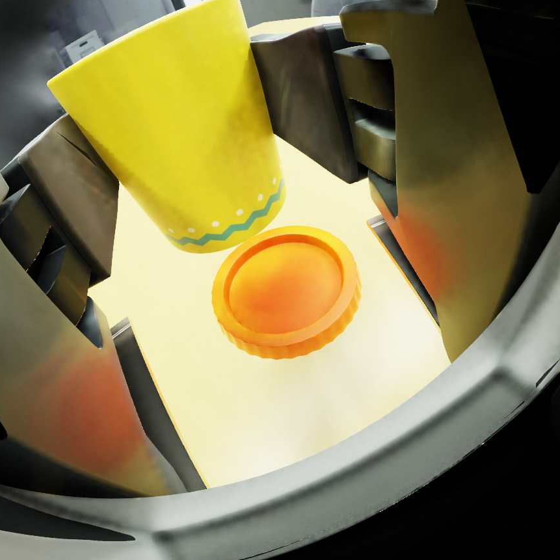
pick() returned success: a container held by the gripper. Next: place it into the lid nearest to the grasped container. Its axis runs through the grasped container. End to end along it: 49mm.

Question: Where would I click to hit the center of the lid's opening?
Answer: [281, 278]
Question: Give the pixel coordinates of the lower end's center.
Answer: [223, 205]
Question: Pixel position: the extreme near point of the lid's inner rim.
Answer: [303, 326]
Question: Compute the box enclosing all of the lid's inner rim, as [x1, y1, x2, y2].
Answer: [223, 234, 342, 332]
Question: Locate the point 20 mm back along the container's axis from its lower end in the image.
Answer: [192, 141]
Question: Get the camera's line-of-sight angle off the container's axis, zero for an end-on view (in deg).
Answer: 56
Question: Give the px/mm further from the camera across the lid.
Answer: 2.4
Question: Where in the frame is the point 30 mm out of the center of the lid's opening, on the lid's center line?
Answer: [253, 206]
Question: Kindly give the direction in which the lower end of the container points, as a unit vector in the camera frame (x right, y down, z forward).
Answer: [0.31, 0.66, 0.68]
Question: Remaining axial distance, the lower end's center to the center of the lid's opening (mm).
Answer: 30.9 mm
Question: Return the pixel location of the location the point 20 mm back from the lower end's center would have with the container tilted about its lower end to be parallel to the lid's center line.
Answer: [194, 141]
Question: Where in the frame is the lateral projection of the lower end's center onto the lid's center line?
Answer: [252, 204]
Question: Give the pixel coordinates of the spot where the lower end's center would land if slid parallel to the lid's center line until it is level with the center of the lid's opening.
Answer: [256, 276]
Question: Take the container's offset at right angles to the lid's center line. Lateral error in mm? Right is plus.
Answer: -7.0 mm
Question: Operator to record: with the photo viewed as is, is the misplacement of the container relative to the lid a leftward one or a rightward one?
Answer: Leftward
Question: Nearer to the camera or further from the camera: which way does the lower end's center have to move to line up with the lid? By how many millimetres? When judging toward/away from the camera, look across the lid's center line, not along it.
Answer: 4.8 mm nearer
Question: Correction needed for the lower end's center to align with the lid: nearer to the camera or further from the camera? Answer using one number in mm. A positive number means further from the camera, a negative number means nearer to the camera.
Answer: -4.8
